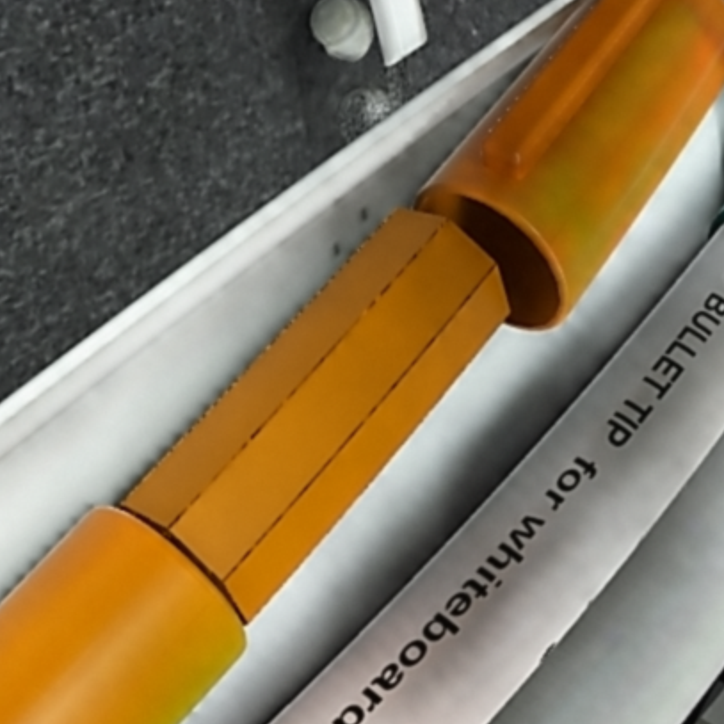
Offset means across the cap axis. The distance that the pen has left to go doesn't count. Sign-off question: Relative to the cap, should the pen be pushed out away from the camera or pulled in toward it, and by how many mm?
In toward the camera, 2.5 mm
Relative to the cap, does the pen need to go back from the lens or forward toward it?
Forward toward the lens, 2.5 mm.
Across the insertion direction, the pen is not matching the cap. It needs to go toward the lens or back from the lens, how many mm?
Toward the lens, 2.5 mm.
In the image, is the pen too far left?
Yes
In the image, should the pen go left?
No
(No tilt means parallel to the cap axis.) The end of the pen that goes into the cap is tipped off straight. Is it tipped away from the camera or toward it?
away
